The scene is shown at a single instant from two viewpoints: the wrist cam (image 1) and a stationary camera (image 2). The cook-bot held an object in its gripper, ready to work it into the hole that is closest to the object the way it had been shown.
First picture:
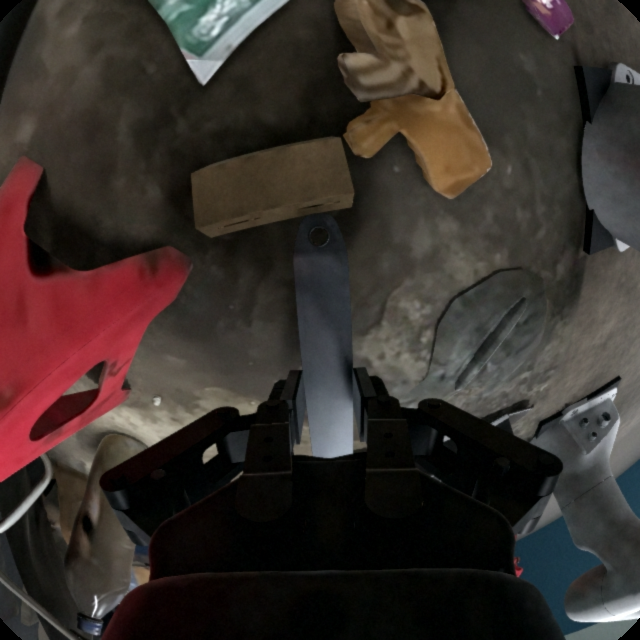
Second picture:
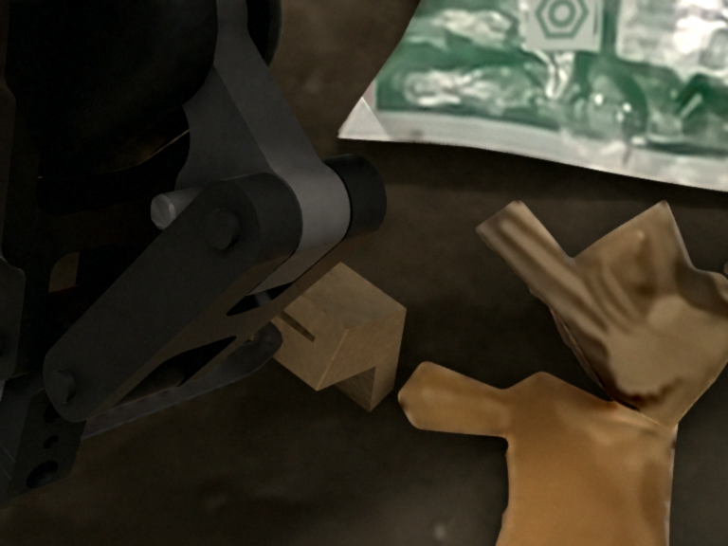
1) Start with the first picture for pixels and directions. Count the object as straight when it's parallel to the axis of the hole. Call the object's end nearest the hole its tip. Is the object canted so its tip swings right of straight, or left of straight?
Right
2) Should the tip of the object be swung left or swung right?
It should be swung left.
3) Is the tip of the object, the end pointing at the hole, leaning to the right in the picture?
Yes
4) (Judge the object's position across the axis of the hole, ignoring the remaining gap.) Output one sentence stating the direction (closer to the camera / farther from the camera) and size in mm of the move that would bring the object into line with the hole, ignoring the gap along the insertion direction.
Move it 2.0 mm closer to the camera.
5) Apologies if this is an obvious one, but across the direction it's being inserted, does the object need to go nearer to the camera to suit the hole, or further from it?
nearer
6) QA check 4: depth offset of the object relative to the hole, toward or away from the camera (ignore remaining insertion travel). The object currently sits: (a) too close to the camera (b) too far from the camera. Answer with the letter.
b
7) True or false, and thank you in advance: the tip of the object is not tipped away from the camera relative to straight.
True
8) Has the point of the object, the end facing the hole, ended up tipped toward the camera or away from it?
Toward the camera
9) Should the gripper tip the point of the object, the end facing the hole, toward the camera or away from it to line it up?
Away from it
